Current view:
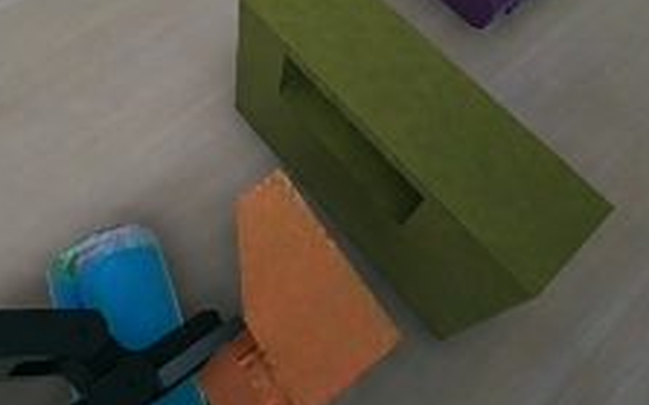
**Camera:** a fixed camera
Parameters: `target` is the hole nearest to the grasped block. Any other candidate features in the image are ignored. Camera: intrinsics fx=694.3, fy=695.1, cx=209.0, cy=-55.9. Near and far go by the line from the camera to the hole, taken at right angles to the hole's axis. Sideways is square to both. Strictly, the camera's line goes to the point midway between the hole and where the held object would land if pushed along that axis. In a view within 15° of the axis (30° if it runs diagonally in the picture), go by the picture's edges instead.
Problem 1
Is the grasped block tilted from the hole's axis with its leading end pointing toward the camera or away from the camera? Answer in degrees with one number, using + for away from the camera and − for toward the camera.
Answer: -7
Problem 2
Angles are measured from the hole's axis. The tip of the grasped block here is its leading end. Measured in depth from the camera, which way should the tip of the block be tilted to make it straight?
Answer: Away from the camera
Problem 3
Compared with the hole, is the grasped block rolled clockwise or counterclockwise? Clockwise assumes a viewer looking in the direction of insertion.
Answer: clockwise
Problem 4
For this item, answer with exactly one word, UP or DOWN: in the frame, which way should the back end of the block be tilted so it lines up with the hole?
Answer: DOWN
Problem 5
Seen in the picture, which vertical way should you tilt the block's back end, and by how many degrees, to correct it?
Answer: Down, 3°
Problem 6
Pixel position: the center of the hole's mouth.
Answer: [343, 139]
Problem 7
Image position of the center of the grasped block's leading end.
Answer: [333, 250]
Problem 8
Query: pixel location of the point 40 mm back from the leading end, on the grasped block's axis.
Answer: [237, 328]
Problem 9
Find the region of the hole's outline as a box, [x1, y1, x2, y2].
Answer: [278, 53, 425, 227]
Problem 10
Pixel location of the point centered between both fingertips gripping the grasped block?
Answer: [243, 388]
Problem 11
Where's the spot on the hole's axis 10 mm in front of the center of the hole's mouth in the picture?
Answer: [322, 157]
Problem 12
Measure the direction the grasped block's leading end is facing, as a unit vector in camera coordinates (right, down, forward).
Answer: [0.82, -0.53, 0.22]
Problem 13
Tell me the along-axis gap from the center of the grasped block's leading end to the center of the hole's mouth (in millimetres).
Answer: 26.6 mm
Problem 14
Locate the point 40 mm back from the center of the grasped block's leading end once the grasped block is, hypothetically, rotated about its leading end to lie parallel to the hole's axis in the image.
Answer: [242, 335]
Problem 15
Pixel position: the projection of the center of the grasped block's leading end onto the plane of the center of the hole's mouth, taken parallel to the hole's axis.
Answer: [387, 199]
